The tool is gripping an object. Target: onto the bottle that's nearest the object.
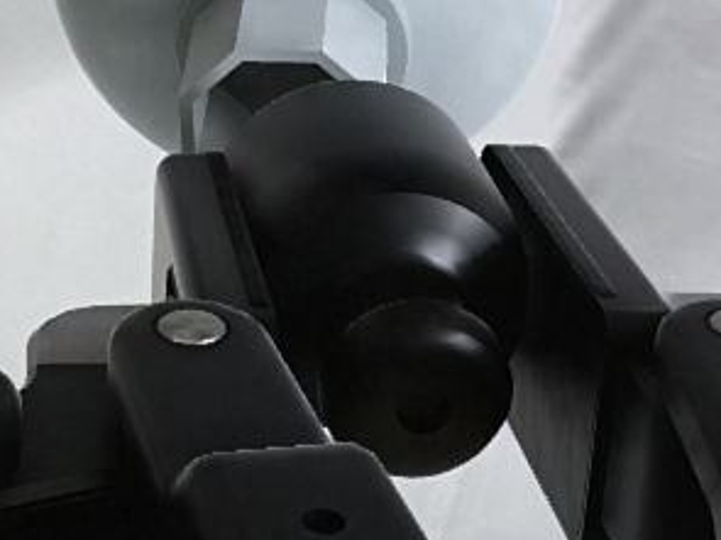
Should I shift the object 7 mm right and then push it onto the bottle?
No. That move goes the wrong way. Tilt the object's tail end 12° left and 11° away from the camera, pivoting on its leading end. Shift the object 7 mm left. Then slide it straight on.
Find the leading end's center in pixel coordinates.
[341, 202]
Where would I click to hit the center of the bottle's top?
[281, 135]
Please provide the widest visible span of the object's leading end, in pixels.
279 px
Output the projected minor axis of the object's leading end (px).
245 px
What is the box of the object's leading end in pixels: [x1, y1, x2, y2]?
[203, 75, 479, 322]
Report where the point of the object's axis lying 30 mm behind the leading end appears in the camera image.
[405, 365]
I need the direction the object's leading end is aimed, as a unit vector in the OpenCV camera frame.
[-0.05, -0.36, 0.93]
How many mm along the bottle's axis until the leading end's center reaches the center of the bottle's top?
9 mm
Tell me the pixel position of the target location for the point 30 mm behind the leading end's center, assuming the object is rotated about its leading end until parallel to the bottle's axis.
[327, 416]
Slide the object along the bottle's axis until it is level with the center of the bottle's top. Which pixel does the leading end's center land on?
[344, 149]
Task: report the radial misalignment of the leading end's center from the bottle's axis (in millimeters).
7 mm
